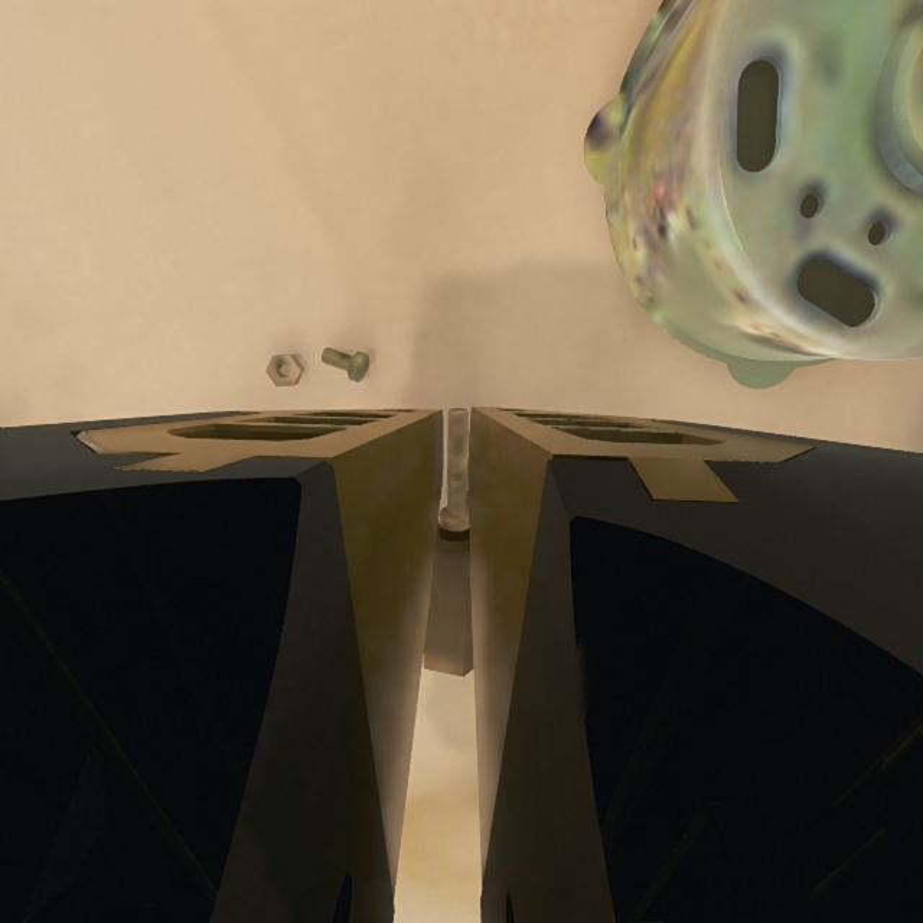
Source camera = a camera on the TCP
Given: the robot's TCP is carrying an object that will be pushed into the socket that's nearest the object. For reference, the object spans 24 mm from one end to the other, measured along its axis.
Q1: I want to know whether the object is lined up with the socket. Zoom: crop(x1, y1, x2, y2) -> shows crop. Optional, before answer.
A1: crop(340, 370, 560, 590)
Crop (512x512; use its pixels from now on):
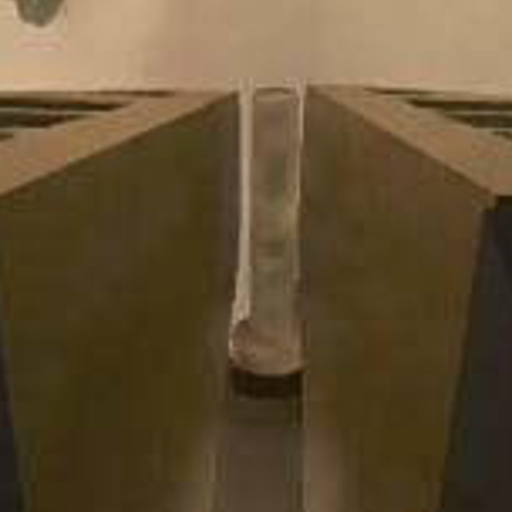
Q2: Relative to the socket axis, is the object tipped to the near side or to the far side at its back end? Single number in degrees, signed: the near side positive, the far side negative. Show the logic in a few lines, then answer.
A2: If it were straight, the object would be seen about 64° from end-on
It's seen about 57° from end-on
Its back end leans 64 - 57 = 7° to the near side, so its leading end points to the far side
Answer: 7
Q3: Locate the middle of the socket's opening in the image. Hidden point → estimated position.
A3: (269, 378)
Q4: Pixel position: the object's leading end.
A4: (270, 354)
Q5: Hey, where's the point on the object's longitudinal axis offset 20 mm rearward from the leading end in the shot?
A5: (275, 135)
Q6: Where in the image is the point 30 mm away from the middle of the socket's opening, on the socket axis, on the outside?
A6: (278, 25)
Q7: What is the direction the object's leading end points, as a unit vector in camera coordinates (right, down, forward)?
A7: [-0.02, 0.90, 0.43]
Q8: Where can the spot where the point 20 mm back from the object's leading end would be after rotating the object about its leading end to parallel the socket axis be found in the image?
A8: (276, 125)
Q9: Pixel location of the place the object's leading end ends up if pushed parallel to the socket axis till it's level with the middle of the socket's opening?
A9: (270, 375)
